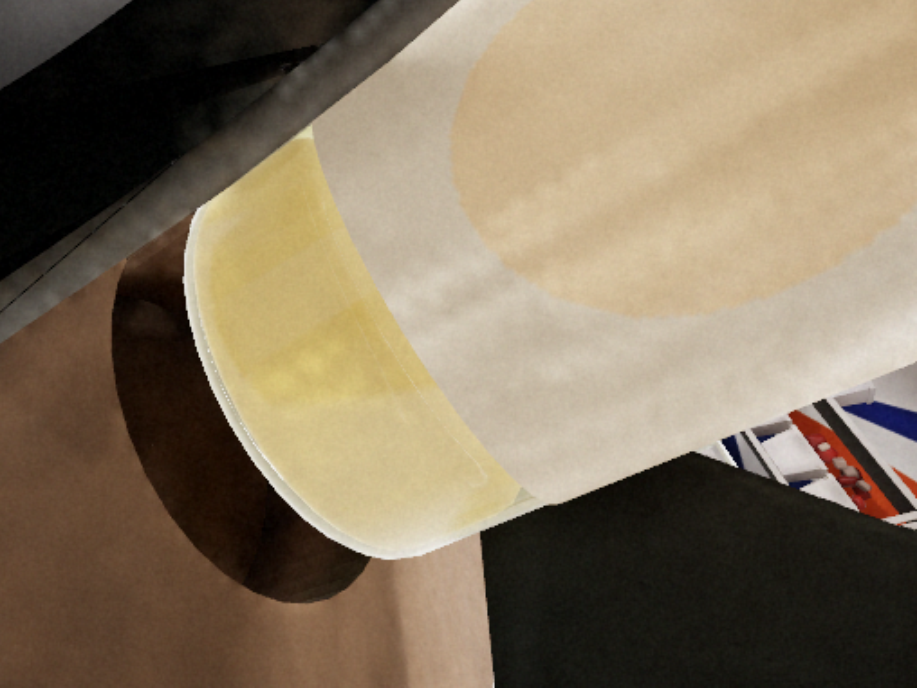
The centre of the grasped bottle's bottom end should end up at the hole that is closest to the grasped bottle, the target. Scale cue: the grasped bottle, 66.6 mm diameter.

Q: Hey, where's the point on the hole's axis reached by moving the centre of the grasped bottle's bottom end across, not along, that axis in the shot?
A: (317, 359)

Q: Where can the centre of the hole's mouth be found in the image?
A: (279, 379)

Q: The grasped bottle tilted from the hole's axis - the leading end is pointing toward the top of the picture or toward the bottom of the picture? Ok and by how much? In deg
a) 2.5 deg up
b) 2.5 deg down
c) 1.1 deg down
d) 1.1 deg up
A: b

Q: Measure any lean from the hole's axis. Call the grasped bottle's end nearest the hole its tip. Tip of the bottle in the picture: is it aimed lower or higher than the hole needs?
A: lower

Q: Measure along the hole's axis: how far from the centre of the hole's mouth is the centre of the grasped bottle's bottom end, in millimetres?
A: 8.8 mm

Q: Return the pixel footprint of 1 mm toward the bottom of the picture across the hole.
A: 5.6

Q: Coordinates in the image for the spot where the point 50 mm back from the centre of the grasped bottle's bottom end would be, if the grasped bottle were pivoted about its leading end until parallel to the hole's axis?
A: (599, 211)

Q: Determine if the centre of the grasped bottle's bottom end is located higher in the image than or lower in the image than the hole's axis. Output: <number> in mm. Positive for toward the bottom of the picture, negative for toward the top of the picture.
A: -0.3

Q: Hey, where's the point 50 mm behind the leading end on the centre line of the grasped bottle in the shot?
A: (589, 198)

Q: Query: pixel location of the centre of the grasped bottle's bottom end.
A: (315, 358)

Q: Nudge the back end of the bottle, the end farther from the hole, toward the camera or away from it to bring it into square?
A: Toward the camera

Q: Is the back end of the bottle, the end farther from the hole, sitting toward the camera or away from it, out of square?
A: Away from it
